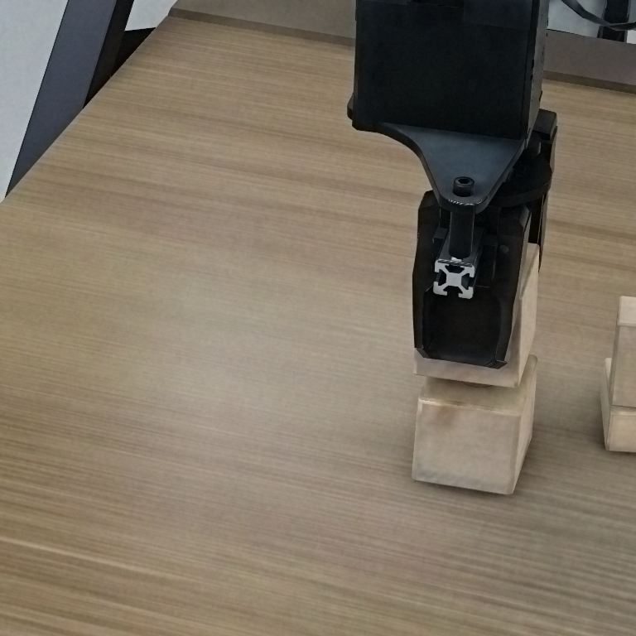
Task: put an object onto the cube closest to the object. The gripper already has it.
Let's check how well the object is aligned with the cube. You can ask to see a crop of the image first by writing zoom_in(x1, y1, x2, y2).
zoom_in(360, 260, 590, 490)
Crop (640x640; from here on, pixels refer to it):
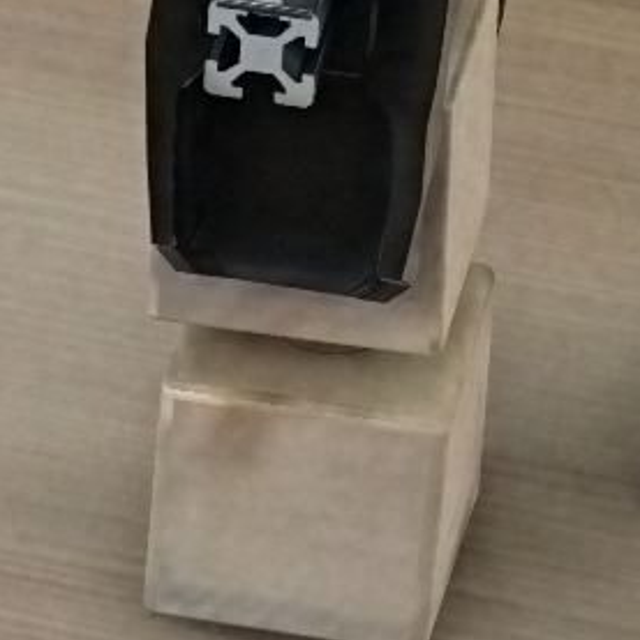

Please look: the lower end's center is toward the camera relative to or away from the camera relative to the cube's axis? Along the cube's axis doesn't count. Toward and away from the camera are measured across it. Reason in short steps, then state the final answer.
Lower end at (319, 260), cube at (331, 320)
Gap along the axis ≈ 5.7 mm
Pushed straight on, it lands at (316, 306)
Its miss has a component of 12.7 px away from the camera
Scale that way ≈ 5.51 px/mm
Offset = 12.7 / 5.51 = 2.3 mm
=> Away

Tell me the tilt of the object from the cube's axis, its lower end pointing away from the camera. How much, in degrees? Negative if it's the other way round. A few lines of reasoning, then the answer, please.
If it were straight, the object would be seen about 56° from end-on
It's seen about 57° from end-on
Its top leans 57 - 56 = 1° away from the camera, so its lower end points toward the camera
=> -1

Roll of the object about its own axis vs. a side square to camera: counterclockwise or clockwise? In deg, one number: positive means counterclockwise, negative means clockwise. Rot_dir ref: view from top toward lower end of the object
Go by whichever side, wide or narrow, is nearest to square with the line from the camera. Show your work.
Across its lower end, its midline runs from (173, 239) to (467, 281)
Square to the camera, that would run from (171, 249) to (468, 271)
So it's rolled about 7° clockwise
=> -7
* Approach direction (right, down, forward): [-0.03, 0.84, 0.55]
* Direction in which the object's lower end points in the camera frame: [-0.02, 0.85, 0.53]
